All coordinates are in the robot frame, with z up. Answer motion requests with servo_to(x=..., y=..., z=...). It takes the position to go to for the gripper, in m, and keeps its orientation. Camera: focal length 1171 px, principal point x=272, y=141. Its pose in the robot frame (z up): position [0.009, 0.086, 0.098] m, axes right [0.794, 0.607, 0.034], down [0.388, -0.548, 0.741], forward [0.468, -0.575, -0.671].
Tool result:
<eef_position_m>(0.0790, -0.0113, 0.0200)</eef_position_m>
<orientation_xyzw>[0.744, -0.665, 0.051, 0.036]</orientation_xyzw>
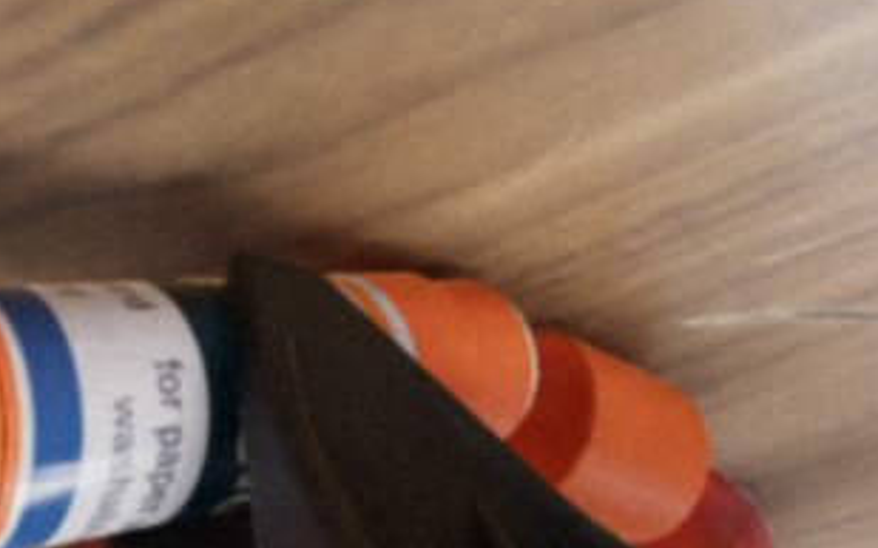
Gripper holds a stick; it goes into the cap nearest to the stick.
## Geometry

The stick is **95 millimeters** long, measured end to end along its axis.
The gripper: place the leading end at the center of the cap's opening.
servo_to(x=0.0914, y=-0.0147, z=0.0231)
